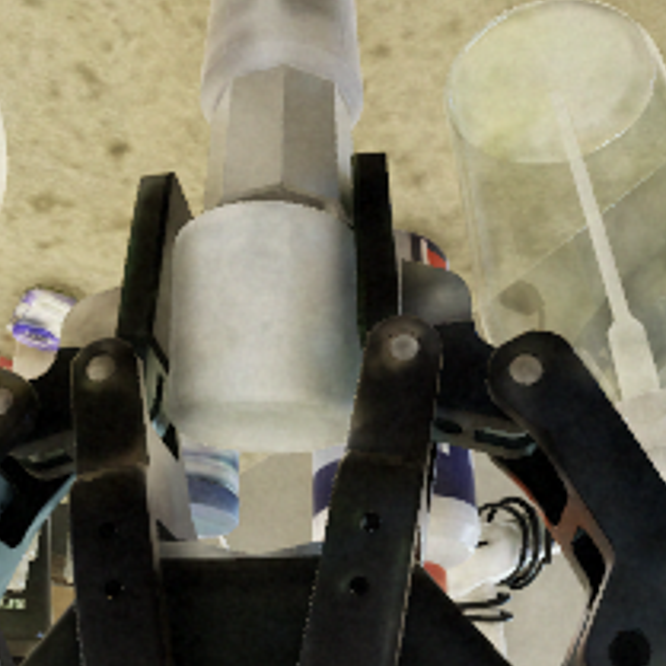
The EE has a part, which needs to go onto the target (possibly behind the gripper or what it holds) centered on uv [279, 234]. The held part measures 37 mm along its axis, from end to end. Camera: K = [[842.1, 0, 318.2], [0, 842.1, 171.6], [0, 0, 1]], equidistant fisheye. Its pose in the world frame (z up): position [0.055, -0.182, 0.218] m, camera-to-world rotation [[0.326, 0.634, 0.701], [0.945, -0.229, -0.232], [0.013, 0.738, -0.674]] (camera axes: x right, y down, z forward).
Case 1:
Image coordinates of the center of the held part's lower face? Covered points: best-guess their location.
(267, 245)
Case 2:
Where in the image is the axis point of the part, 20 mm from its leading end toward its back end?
(266, 342)
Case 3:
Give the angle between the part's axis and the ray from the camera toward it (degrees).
60
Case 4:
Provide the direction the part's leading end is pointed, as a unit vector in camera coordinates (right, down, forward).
[-0.02, -0.82, 0.57]
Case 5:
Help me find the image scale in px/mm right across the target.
5.2
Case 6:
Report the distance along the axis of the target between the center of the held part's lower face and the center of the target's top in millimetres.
3 mm
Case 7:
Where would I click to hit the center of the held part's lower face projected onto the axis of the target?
(278, 246)
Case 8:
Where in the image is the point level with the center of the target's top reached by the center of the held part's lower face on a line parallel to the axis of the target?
(268, 233)
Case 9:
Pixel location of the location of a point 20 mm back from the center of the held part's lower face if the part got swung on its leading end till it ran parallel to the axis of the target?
(265, 335)
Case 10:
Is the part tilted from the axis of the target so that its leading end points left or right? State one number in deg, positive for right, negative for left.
-1
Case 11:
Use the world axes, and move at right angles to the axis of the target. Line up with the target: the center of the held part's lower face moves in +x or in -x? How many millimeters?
1 mm +x
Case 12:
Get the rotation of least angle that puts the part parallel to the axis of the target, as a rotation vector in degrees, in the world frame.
[-2, -7, 0]
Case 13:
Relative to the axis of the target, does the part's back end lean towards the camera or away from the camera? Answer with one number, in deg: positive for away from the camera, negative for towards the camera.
8
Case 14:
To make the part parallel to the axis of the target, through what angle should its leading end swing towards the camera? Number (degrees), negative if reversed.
-8
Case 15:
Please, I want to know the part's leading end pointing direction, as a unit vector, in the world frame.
[-0.13, 0.04, -0.99]
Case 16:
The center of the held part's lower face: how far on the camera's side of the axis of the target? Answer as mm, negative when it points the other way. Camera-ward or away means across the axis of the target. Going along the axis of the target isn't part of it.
0
